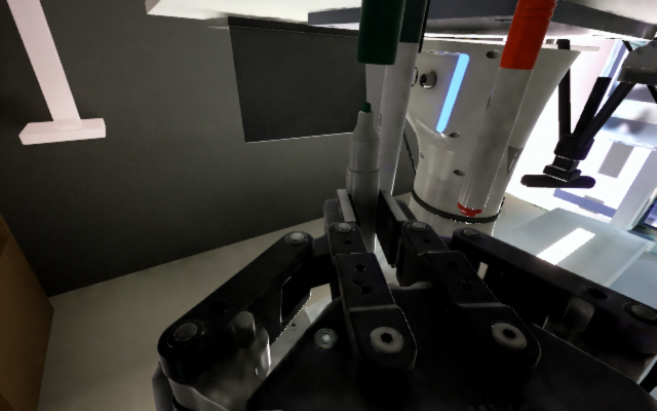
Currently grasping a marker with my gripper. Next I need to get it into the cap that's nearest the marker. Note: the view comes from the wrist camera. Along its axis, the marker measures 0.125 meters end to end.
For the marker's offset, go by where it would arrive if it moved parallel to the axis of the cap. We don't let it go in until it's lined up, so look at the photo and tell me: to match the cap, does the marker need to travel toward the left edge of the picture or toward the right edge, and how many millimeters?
Toward the right edge, 2 mm
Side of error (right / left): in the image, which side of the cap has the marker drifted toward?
Left
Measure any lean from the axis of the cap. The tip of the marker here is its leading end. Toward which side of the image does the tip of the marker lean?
Left
